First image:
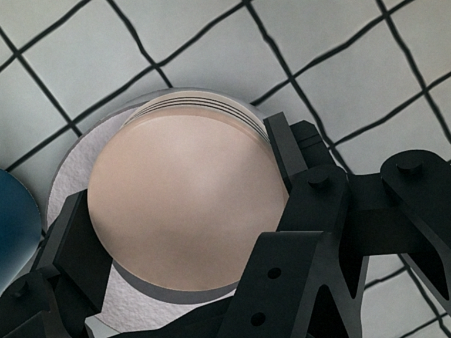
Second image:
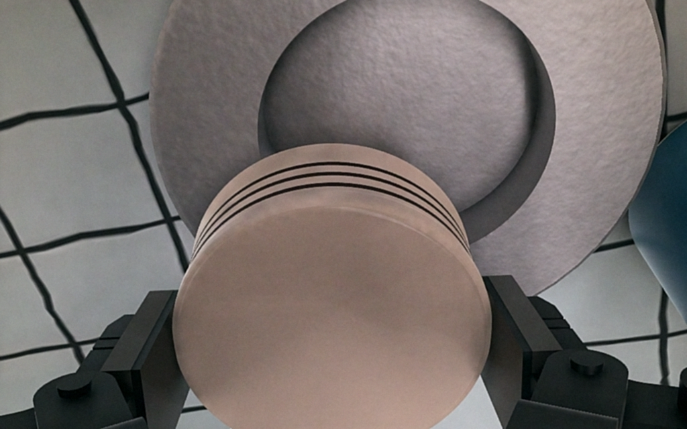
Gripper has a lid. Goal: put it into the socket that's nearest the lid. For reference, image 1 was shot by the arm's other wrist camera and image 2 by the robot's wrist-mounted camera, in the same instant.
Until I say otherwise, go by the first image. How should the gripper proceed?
Swing the lid's tail end 2.8 degrees towards the camera, pivoting on its leading end. Shift the lid 32 mm away from the camera. Then guide it straight in.
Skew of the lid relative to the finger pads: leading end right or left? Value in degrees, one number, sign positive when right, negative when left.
-0.3
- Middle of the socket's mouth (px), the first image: (183, 236)
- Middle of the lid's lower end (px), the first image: (194, 176)
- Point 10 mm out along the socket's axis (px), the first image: (181, 247)
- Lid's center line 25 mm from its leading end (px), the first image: (188, 205)
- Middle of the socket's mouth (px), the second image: (406, 137)
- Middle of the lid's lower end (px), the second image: (331, 270)
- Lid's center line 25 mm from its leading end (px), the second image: (333, 338)
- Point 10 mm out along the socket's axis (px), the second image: (409, 157)
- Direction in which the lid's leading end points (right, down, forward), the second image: [-0.02, -0.47, 0.88]
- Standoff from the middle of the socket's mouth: 14 mm
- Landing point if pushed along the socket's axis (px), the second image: (332, 238)
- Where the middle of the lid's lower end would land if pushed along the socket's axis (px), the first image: (196, 165)
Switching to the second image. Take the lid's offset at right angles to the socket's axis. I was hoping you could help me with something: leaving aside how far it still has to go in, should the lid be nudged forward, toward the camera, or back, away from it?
forward
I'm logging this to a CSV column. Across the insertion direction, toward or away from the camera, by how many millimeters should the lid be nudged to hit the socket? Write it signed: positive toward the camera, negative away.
26
